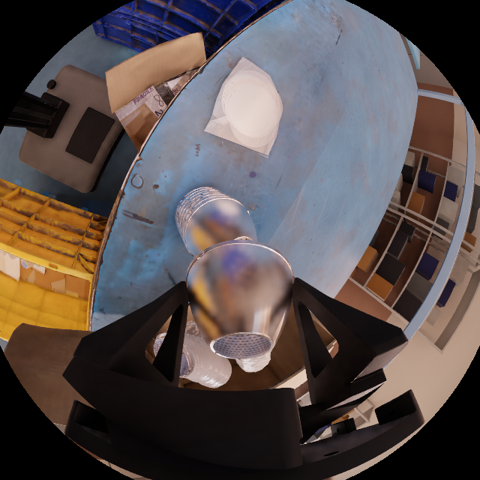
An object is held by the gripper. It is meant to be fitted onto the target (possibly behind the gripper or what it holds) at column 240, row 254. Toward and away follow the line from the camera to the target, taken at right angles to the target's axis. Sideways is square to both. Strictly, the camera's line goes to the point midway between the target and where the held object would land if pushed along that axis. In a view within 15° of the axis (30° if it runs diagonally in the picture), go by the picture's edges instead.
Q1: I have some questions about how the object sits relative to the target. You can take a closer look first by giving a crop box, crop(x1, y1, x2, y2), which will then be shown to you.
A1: crop(140, 190, 330, 380)
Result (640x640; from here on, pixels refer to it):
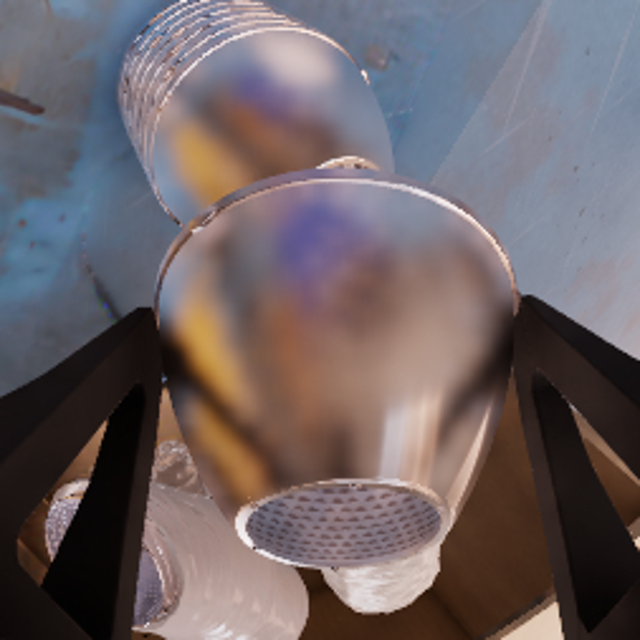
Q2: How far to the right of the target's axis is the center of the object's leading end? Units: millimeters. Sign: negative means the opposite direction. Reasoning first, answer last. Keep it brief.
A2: Leading end at [336, 323], target at [336, 218]
Gap along the axis ≈ 28.4 mm
Pushed straight on, it lands at [278, 245]
Its miss has a component of 62.2 px to the left
Scale that way ≈ 4.3 px/mm
Offset = 62.2 / 4.3 = 14.5 mm
So: -14.5
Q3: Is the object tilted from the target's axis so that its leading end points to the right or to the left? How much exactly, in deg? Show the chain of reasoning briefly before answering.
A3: Leading end at [336, 323]
30 mm back along its center line: [340, 451]
If it were straight, that would be at [421, 432]
The difference has a component of 70.9 px to the left
At about 6.05 px/mm, that's 70.9 / 6.05 = 11.7 mm
Its rear end leans asin(11.7 / 30) = 23° that way, so its leading end points to the right
So: Right, 23°
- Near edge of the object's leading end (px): [238, 187]
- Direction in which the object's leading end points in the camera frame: [-0.02, -0.51, 0.86]
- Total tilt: 26°
